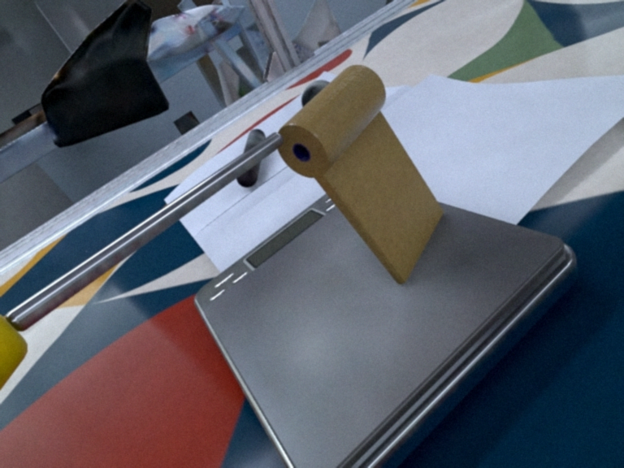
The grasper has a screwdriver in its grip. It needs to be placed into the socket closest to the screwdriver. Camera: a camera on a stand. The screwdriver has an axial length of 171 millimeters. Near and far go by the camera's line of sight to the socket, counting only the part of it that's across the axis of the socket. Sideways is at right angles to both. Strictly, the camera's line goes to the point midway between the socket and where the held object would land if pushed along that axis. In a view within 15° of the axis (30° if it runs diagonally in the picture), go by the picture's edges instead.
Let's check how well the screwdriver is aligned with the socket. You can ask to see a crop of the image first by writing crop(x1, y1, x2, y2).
crop(210, 60, 350, 200)
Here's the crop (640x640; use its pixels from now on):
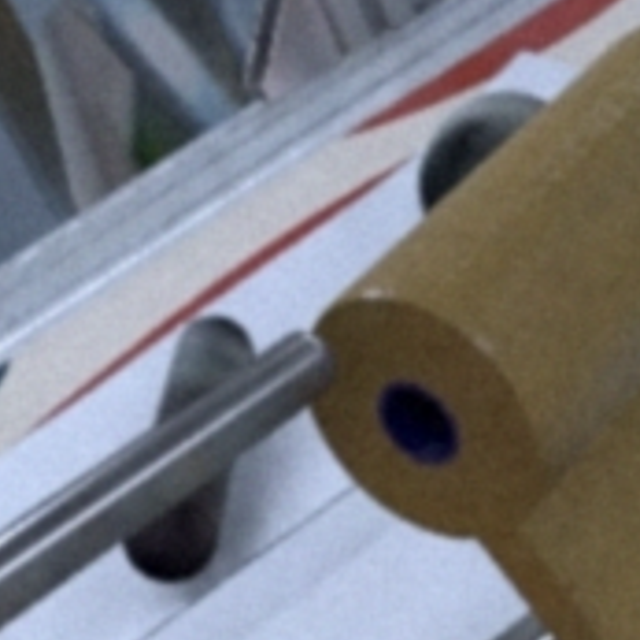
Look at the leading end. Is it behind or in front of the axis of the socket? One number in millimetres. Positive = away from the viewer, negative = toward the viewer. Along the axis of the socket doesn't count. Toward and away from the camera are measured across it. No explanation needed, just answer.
0.3
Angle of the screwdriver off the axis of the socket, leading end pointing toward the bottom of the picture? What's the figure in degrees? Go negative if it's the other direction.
6
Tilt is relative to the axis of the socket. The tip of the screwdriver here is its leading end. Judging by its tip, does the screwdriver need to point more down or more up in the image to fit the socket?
up
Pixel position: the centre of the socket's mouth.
(418, 424)
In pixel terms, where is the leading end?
(316, 357)
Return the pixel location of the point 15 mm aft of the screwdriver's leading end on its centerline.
(152, 473)
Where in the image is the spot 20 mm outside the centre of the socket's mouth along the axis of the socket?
(232, 615)
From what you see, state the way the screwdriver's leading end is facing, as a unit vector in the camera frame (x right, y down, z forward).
[0.59, -0.58, 0.57]
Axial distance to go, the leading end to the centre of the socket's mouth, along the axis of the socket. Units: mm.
2.1 mm
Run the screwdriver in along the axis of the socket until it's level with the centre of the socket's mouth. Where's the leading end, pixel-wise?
(335, 339)
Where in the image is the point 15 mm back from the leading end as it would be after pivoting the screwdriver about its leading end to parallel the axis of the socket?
(169, 495)
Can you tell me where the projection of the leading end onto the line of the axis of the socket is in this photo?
(400, 442)
